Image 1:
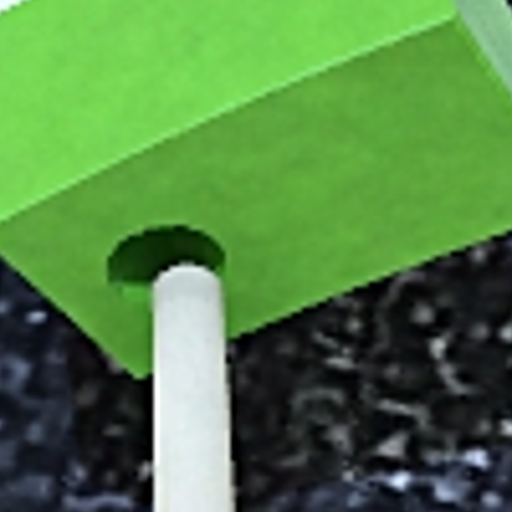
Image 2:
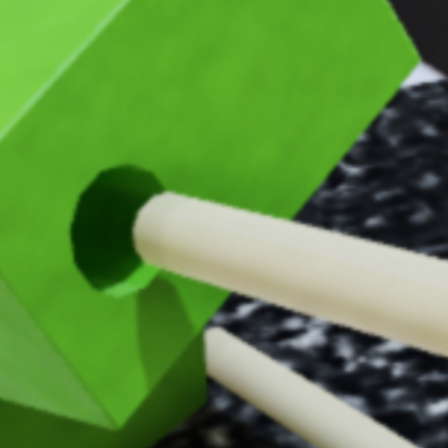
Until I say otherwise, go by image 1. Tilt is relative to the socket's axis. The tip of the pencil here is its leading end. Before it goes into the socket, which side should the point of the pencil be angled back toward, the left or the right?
It should be angled back toward the left.
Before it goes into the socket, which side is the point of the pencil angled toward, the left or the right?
It's angled toward the right.
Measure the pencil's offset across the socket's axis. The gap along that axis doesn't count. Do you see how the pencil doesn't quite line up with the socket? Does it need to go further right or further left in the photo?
It needs to go further left.
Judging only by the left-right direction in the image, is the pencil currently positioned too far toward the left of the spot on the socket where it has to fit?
No
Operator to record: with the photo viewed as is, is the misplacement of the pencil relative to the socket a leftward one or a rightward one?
Rightward
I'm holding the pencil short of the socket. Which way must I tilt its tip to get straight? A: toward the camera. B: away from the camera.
B
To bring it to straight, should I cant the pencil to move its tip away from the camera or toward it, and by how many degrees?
Tip away from the camera, 1.6°
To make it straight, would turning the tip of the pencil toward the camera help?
No
